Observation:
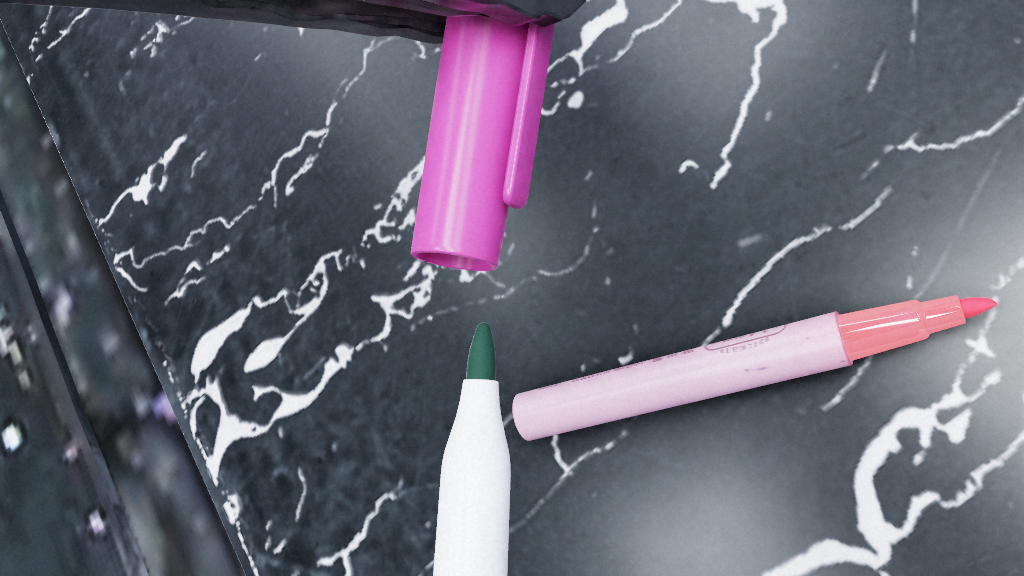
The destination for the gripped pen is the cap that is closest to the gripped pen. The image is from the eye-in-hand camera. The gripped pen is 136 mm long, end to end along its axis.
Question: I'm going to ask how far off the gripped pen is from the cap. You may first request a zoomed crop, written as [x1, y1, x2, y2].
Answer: [300, 166, 710, 576]
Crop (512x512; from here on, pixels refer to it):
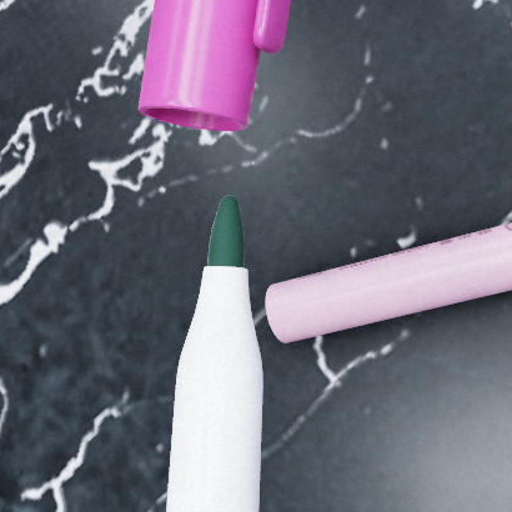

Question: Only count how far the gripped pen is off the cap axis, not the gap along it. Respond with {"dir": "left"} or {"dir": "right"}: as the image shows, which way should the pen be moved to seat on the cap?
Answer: {"dir": "left"}

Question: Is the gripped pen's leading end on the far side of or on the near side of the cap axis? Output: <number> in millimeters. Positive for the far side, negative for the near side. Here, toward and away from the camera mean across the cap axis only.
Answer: -2.8

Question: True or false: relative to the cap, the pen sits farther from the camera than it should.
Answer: False

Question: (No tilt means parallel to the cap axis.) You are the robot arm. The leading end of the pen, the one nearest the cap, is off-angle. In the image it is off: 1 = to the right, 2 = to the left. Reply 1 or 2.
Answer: 2

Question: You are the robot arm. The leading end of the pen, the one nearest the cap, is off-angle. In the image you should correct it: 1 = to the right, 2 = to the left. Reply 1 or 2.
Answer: 1

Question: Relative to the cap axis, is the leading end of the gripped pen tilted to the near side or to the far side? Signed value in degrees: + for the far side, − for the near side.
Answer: 1

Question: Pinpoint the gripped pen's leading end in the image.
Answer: (229, 195)

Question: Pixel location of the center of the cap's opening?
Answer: (192, 119)

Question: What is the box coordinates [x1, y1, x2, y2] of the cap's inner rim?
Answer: [145, 108, 239, 129]

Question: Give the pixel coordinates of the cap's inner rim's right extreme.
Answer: (239, 126)

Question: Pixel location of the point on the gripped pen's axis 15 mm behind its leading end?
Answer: (221, 356)

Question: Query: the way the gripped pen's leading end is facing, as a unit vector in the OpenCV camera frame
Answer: [0.05, -0.99, 0.16]

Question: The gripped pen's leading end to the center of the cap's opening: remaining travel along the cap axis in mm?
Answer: 7.1 mm

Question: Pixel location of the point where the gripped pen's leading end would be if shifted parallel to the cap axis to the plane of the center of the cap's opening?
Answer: (241, 121)

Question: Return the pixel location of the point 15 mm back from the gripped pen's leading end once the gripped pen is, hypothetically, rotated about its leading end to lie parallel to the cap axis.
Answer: (205, 354)
